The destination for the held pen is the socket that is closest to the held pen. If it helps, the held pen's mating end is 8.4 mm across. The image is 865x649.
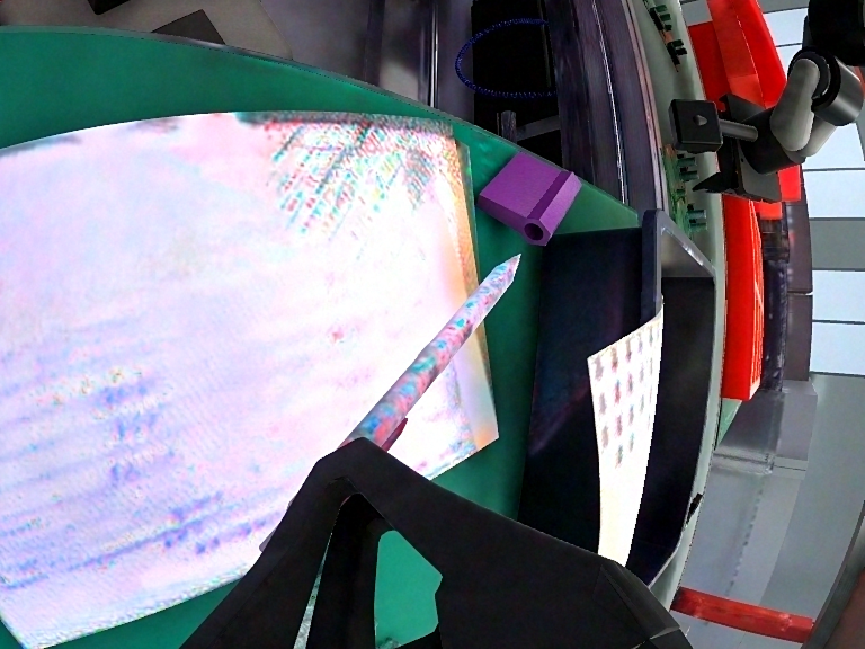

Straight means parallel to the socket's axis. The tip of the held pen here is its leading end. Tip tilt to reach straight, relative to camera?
9.9° toward the camera.
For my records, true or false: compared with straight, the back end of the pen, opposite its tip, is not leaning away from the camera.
True
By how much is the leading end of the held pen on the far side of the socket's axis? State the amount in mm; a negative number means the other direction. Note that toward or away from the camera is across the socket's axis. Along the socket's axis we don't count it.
-6.9
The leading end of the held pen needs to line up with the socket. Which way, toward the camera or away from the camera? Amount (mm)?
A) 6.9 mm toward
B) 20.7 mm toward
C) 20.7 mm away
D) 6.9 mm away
D
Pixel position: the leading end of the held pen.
(520,254)
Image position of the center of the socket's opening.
(533,231)
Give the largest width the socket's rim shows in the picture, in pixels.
21 px
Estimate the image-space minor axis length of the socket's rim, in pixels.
15 px
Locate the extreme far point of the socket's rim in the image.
(529,237)
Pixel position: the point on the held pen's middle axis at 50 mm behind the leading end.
(457,331)
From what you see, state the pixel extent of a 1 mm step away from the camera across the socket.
1.6
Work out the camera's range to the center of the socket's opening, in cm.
18.5 cm
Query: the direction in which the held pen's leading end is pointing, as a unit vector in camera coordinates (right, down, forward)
[0.54, -0.61, 0.58]
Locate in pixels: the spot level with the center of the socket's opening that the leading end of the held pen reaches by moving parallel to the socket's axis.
(541,223)
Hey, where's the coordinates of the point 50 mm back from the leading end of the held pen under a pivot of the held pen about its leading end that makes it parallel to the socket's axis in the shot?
(455,346)
